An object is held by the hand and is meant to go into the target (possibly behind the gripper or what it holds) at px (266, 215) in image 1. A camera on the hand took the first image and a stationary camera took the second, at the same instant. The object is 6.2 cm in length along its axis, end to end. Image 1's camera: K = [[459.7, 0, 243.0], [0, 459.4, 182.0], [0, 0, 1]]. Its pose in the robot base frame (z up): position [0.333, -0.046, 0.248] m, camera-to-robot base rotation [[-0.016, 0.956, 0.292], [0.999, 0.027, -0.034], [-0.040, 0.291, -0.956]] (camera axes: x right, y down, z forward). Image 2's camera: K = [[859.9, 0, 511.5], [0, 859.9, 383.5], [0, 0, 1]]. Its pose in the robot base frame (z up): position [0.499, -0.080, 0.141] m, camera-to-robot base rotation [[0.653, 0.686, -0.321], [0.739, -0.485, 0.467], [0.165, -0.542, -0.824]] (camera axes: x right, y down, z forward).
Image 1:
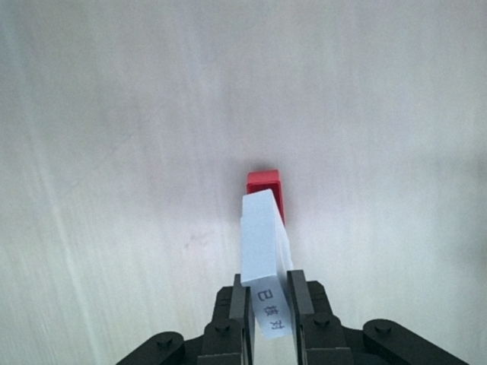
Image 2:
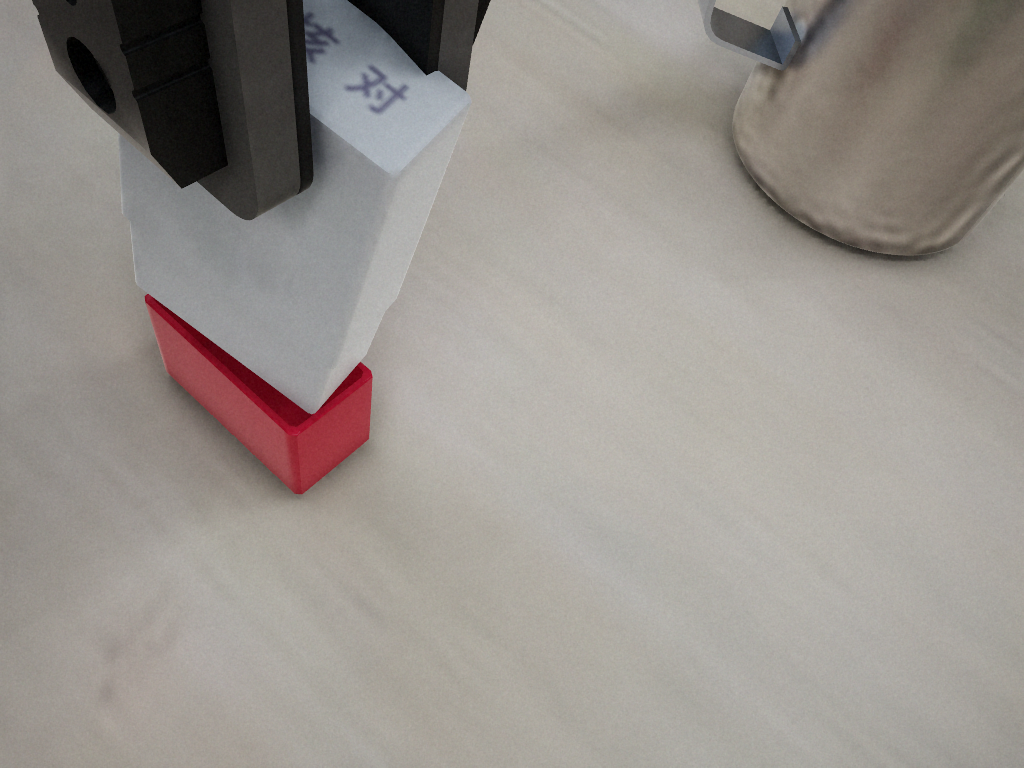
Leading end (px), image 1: (266, 219)
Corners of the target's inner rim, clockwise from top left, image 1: (248, 185), (278, 182), (284, 244), (255, 247)
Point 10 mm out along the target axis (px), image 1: (267, 222)
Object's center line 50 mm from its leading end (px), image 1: (269, 287)
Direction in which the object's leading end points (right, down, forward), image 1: [0.02, -0.50, 0.87]
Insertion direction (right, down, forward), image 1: [0.04, -0.29, 0.96]
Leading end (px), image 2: (254, 317)
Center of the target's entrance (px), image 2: (258, 335)
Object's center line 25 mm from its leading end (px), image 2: (267, 233)
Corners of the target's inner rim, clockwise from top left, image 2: (149, 297), (226, 250), (367, 373), (293, 431)
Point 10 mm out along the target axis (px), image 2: (252, 297)
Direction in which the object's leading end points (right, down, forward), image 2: [-0.33, 0.39, 0.86]
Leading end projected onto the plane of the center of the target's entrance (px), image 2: (257, 336)
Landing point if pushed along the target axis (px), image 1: (266, 215)
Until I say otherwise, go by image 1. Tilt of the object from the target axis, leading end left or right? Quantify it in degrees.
Left, 0.9°
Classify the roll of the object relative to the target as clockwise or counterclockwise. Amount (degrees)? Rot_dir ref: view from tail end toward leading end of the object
Counterclockwise, 10.8°
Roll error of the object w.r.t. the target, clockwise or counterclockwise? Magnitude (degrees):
Counterclockwise, 10.8°
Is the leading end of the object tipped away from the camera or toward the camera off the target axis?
Toward
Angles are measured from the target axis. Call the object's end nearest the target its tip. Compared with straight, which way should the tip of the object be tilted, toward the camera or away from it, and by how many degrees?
Away from the camera, 13.1°
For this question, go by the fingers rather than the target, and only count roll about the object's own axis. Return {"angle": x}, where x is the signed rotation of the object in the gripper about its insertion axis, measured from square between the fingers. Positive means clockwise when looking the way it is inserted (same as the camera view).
{"angle": -12.9}
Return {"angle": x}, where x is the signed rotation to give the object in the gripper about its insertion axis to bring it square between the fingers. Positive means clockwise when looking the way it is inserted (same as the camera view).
{"angle": 12.9}
